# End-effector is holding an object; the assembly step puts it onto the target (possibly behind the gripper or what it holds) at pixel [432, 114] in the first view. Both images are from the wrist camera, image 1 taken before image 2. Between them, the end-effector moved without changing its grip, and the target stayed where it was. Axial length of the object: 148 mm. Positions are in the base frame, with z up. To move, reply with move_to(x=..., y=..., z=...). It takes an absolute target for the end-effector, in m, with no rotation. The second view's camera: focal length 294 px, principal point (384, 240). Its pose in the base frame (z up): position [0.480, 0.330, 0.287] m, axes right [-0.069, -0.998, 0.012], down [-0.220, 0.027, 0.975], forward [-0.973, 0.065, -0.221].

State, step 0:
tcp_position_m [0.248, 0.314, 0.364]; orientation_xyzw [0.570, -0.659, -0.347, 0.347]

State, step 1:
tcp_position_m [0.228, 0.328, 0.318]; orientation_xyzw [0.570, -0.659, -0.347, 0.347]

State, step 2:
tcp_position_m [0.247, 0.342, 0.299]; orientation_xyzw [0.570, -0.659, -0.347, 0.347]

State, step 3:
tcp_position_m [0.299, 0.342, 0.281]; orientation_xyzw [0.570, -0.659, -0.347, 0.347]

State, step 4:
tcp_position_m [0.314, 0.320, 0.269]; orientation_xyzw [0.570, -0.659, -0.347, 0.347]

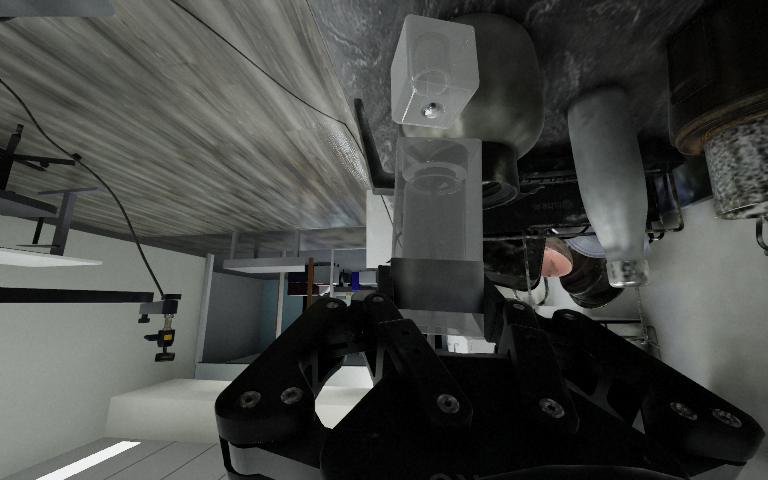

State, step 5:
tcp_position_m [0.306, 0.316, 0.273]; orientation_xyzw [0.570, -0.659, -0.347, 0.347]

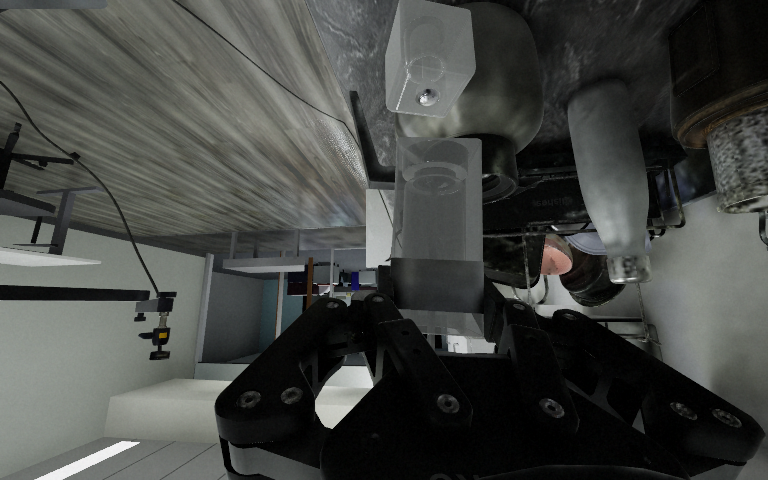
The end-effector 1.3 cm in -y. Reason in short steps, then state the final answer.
Now at [0.306, 0.316, 0.273]
Move by [0.000, -0.013, 0.000]
x: 0.306 + 0.000 = 0.306
y: 0.316 - 0.013 = 0.303
z: 0.273 + 0.000 = 0.273
Final answer: move_to(x=0.306, y=0.303, z=0.273)
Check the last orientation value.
[0.570, -0.659, -0.347, 0.347]
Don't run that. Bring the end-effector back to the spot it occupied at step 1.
move_to(x=0.228, y=0.328, z=0.318)
